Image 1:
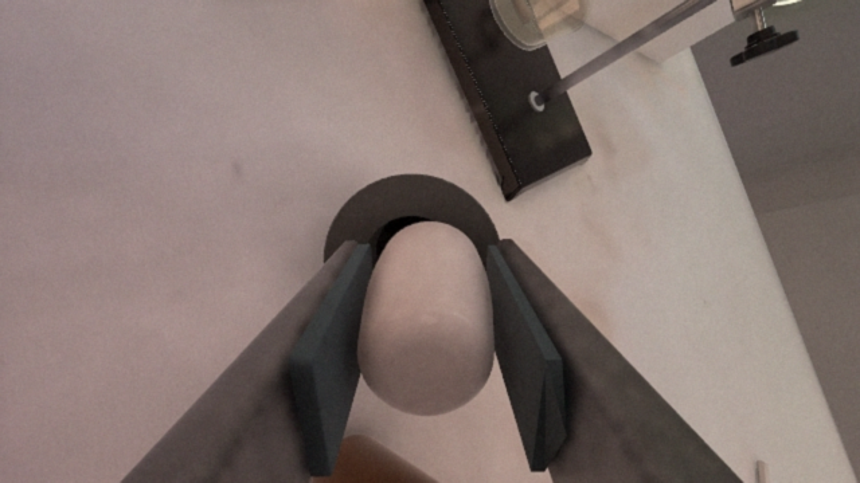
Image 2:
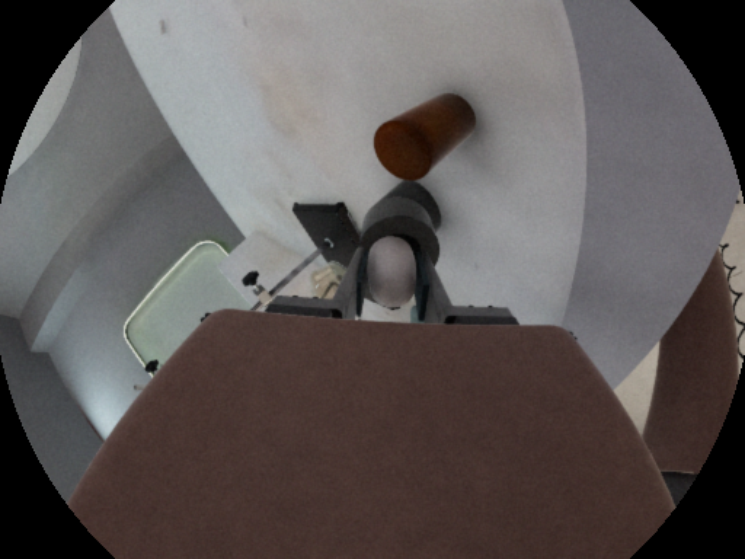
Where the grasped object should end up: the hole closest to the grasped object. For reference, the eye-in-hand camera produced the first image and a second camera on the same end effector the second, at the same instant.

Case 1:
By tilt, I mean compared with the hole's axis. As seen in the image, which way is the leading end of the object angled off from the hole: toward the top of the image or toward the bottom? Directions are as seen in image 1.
top

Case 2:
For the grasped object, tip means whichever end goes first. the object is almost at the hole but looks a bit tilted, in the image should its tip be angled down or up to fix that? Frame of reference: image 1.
its tip should be angled down.
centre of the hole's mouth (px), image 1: (412, 265)
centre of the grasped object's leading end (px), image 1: (430, 269)
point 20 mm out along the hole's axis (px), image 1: (406, 285)
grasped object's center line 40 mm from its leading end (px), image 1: (425, 357)
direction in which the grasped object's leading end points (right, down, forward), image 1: [0.02, -0.30, 0.95]
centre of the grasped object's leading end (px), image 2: (390, 256)
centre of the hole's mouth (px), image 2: (399, 254)
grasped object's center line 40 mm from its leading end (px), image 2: (392, 288)
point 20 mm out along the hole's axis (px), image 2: (400, 271)
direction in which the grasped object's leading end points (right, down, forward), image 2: [0.04, -0.49, 0.87]
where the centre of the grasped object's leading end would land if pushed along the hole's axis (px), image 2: (390, 253)
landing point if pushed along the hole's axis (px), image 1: (430, 266)
